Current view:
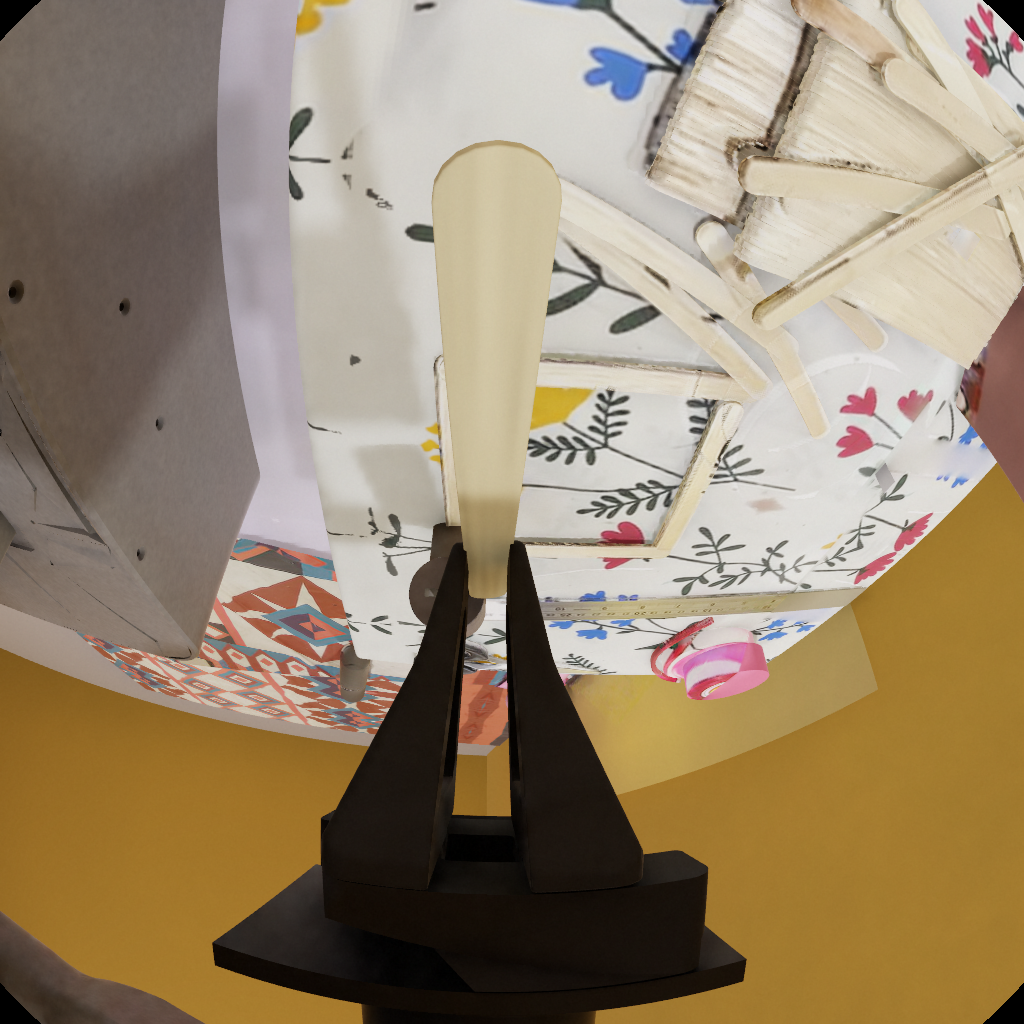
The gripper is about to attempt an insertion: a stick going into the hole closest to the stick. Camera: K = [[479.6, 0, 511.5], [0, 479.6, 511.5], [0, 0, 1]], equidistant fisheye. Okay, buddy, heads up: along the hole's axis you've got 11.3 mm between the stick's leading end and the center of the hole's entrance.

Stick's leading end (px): [487, 595]
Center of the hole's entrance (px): [446, 593]
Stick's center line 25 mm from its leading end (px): [487, 572]
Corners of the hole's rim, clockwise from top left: [428, 588], [464, 590], [464, 597], [428, 595]
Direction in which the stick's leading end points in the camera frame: [-0.05, 0.43, 0.90]
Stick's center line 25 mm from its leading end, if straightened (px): [487, 582]
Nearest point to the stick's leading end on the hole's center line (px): [443, 588]
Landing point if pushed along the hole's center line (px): [487, 600]

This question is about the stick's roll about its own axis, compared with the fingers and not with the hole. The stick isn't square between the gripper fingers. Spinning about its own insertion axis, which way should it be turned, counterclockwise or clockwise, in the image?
clockwise

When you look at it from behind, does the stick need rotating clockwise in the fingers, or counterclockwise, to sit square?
clockwise

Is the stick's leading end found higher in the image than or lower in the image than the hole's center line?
Lower

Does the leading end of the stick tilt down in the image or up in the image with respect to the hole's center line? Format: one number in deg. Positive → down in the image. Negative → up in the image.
7

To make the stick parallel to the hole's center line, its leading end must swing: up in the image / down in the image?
Up

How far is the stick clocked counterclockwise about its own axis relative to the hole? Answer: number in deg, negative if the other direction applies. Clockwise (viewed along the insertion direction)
7
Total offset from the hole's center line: 15 mm
